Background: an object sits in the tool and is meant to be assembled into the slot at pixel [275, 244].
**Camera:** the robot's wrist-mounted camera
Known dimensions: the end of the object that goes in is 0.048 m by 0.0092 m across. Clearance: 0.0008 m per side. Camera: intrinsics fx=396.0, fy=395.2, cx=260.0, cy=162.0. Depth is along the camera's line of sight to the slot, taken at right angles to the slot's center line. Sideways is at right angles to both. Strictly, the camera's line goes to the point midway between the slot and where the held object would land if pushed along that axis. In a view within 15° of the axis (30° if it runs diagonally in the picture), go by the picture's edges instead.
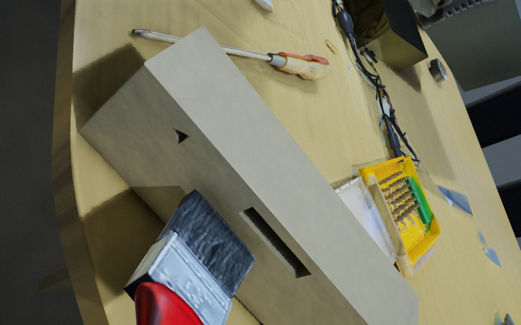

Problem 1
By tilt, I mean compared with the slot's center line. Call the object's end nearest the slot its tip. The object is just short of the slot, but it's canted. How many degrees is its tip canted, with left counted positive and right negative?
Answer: +4.8°
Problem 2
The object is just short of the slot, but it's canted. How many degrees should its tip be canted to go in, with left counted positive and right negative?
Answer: -4.8°
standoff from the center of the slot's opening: 0.0076 m
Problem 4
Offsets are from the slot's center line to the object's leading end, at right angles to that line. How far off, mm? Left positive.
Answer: 28.4 mm
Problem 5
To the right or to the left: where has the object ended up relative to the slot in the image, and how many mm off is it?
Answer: To the left, 28.4 mm
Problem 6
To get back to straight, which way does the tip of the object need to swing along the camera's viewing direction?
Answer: Toward the camera
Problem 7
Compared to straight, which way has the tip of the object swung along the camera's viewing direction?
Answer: Away from the camera
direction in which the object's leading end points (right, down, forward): [0.13, -0.29, 0.95]
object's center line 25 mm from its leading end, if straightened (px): (196, 265)
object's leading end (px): (220, 228)
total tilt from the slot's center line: 23.4°
